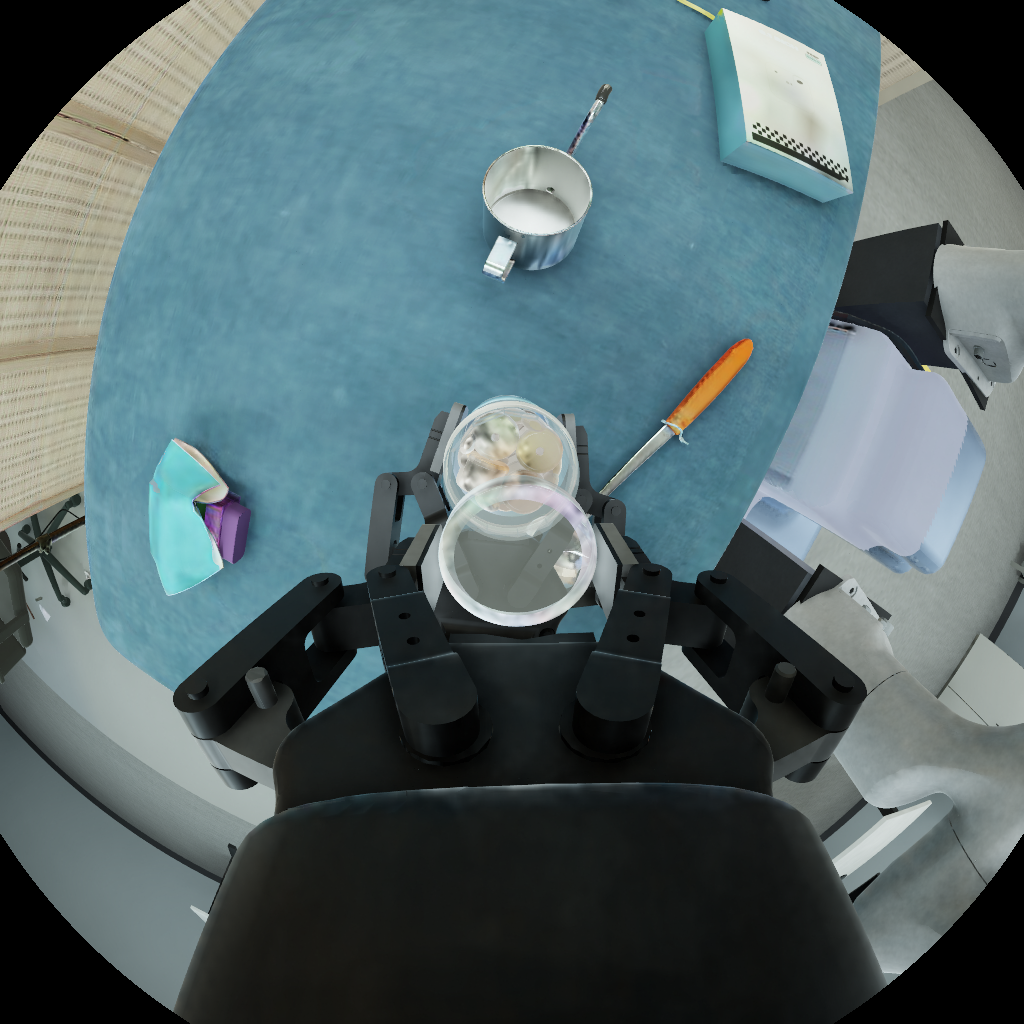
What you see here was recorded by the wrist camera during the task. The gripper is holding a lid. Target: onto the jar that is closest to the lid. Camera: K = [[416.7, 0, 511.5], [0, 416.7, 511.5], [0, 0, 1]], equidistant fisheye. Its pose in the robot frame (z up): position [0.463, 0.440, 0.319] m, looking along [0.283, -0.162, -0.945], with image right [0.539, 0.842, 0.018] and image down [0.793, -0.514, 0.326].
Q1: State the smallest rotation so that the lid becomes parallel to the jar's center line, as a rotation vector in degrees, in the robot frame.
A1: [0, 0, 0]

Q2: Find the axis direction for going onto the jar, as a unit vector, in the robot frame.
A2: [0.00, 0.00, -1.00]

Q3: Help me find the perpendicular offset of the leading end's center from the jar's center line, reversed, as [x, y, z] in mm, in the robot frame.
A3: [-21.2, 11.9, 0.0]

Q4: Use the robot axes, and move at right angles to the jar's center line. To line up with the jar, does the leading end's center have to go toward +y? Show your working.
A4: Move to the right ≈ 0.5 mm, along [0.47, 0.88, 0.00]
Move away from the viewer ≈ -24.3 mm, along [0.88, -0.47, 0.00]
y: 0.5 × 0.88 + -24.3 × -0.47 = 11.9 mm
Answer: Yes

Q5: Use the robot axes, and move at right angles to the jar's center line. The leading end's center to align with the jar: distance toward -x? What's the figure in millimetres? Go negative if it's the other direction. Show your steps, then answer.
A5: Move to the right ≈ 0.5 mm, along [0.47, 0.88, 0.00]
Move away from the viewer ≈ -24.3 mm, along [0.88, -0.47, 0.00]
x: 0.5 × 0.47 + -24.3 × 0.88 = -21.1 mm
Answer: 21.1

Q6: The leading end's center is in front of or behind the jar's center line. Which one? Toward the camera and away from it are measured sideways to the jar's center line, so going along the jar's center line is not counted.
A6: Behind

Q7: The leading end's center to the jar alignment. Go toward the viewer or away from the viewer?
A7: Toward

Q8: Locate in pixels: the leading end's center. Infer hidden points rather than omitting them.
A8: (517, 548)

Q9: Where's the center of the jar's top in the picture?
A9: (513, 476)

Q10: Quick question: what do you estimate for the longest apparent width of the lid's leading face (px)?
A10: 150

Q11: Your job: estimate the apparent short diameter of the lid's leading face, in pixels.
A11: 137

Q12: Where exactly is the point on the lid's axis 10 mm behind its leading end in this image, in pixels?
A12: (518, 560)

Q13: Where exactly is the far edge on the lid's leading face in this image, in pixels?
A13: (522, 612)

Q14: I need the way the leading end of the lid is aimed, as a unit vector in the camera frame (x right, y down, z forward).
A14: [-0.01, -0.32, 0.95]

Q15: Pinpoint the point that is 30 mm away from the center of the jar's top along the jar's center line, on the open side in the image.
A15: (515, 500)

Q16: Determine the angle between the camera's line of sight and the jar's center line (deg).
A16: 14

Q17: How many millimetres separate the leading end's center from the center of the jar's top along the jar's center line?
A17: Hard to tell from nearly end-on: about 2 to 19 mm. A look from the side would settle it.

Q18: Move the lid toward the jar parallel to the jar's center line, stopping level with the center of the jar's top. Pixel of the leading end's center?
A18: (516, 536)

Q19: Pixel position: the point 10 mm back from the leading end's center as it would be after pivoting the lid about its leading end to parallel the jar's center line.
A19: (518, 560)
